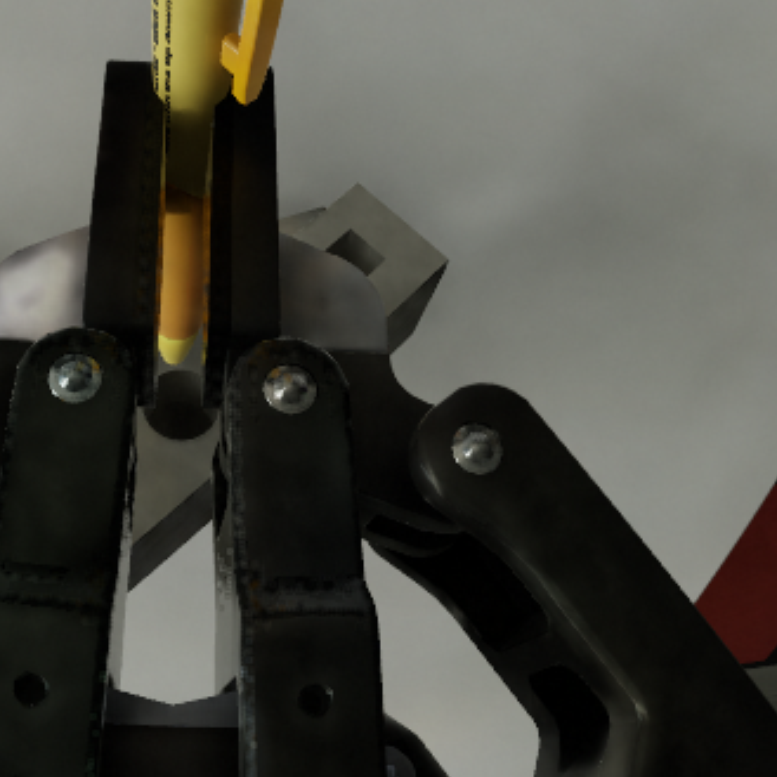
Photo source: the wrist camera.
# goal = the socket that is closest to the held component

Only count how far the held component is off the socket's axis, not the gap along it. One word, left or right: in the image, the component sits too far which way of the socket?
left
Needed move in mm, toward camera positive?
5 mm
